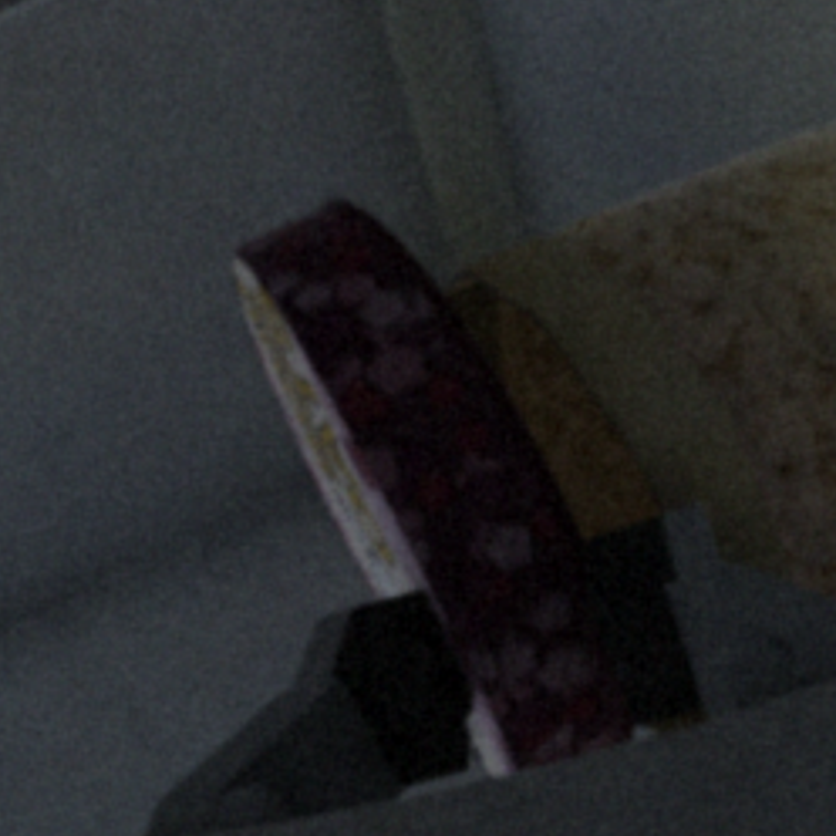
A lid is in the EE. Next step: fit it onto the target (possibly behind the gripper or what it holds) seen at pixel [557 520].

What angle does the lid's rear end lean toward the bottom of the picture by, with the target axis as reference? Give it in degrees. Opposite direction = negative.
1

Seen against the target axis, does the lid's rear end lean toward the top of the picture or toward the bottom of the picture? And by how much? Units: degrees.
down, 1°

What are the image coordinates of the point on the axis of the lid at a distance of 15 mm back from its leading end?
(381, 528)

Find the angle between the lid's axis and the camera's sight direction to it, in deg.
78°

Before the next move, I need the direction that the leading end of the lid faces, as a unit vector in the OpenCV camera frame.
[0.86, -0.45, 0.26]

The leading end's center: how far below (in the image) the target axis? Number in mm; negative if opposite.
-12.9

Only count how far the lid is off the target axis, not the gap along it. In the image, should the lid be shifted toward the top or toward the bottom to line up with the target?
Toward the bottom

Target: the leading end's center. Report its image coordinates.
(460, 486)

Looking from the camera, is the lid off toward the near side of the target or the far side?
Near side

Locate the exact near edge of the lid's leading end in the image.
(533, 427)

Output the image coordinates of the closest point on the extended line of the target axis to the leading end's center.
(489, 557)

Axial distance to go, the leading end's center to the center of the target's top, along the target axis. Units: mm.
14.1 mm

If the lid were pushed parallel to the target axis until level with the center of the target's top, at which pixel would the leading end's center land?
(532, 450)
